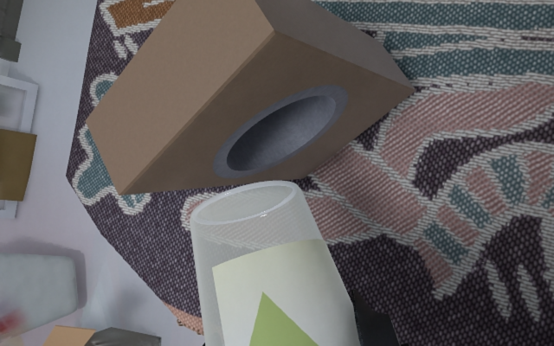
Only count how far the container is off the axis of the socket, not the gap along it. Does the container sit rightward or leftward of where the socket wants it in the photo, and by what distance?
Leftward, 32.7 mm
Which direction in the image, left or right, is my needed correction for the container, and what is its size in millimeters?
Right, 32.7 mm
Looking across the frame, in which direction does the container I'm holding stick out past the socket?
To the left.
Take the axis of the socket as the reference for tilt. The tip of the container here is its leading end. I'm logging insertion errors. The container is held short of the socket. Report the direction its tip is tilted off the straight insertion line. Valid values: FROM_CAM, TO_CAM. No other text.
FROM_CAM
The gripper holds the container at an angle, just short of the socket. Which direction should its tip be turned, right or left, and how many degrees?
Left, 11 degrees
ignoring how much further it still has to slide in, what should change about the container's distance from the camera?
make it closer
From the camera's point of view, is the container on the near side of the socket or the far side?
The far side.
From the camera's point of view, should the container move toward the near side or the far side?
Toward the near side.
